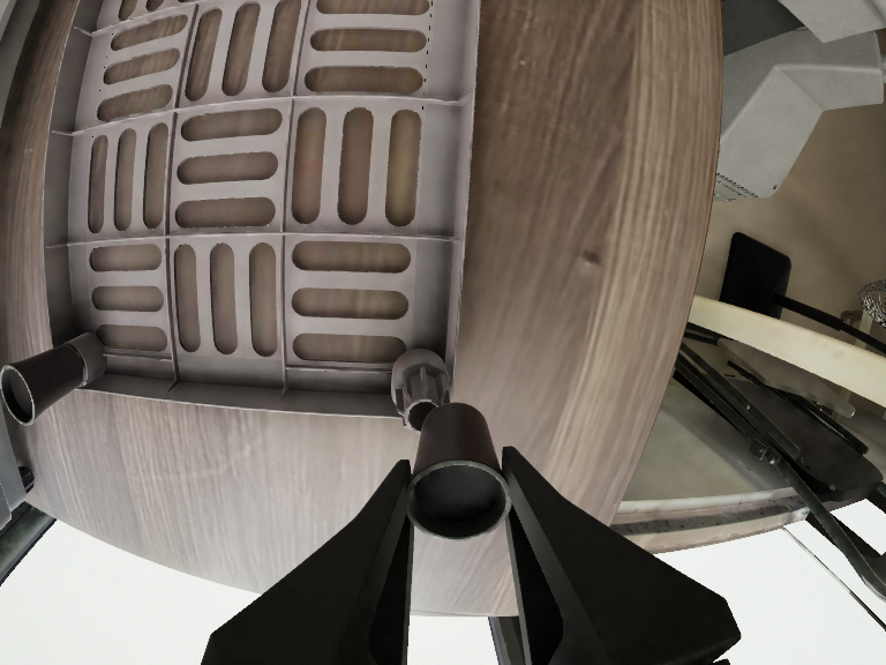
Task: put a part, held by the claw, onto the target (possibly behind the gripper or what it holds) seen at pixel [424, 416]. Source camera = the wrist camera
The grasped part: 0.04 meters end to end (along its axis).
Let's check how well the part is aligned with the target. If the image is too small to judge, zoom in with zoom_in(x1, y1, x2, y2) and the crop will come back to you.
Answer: zoom_in(400, 350, 570, 520)
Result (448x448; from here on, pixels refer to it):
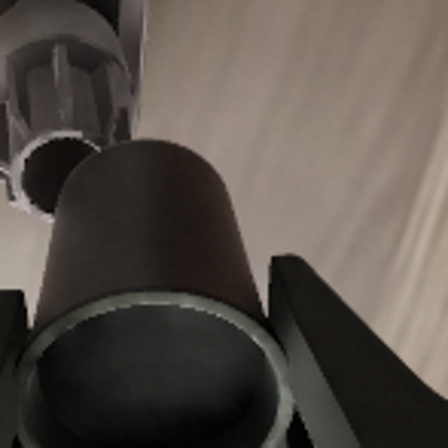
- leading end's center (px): (144, 212)
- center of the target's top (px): (64, 176)
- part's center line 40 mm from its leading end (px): (152, 409)
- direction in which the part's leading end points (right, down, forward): [0.00, -0.26, 0.97]
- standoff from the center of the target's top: 3.9 mm
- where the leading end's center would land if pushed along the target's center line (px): (140, 198)
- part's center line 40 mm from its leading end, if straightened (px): (198, 406)

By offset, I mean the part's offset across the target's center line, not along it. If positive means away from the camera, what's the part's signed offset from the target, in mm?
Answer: +5.5 mm

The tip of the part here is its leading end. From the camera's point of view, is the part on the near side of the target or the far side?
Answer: The far side.

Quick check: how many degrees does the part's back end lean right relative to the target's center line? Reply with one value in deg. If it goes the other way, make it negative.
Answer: -6

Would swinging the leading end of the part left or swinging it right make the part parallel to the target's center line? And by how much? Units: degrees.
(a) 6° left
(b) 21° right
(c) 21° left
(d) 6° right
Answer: a
